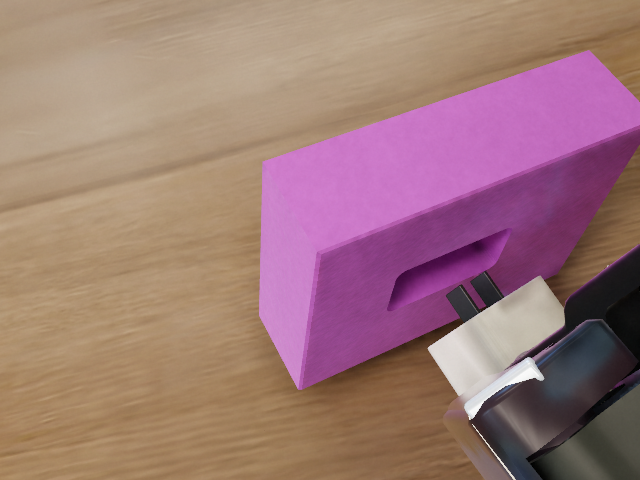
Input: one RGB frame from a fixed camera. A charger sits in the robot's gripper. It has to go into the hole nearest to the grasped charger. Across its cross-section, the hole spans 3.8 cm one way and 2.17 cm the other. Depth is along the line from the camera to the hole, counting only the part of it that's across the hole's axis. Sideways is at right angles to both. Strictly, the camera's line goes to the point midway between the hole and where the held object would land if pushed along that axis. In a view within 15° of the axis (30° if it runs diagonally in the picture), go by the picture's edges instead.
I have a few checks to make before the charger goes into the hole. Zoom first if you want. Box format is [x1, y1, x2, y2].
[290, 170, 550, 430]
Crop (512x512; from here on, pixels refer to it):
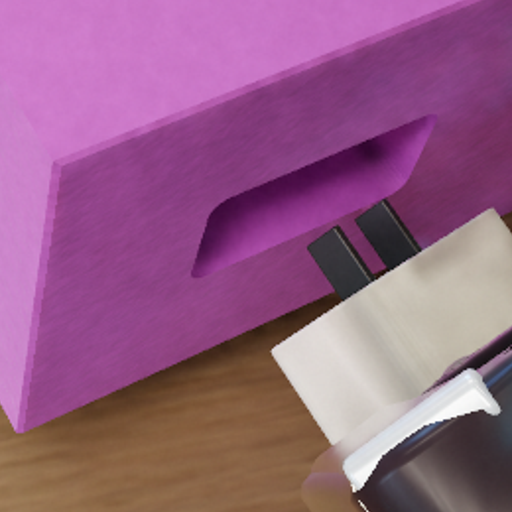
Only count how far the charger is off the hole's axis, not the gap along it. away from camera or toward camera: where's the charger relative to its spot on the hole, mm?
toward camera, 3.1 mm
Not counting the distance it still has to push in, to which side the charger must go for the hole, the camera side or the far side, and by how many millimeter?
To the far side, 3.1 mm.
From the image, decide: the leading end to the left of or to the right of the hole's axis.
Right
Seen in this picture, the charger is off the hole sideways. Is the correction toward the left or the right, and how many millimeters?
Toward the left, 1.7 mm
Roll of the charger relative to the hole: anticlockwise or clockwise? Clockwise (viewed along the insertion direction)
Clockwise
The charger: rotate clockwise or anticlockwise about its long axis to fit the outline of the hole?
Anticlockwise
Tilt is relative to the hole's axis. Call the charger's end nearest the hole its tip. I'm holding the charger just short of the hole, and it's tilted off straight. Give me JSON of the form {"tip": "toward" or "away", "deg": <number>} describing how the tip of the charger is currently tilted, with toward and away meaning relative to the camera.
{"tip": "toward", "deg": 16}
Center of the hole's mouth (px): (313, 197)
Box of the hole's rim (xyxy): [187, 108, 443, 283]
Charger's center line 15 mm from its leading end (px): (409, 313)
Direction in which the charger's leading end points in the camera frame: [-0.54, -0.82, 0.21]
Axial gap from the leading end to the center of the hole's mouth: 6.8 mm
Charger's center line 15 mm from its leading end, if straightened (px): (407, 309)
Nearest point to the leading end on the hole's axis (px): (340, 234)
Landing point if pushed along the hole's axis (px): (319, 183)
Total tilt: 16°
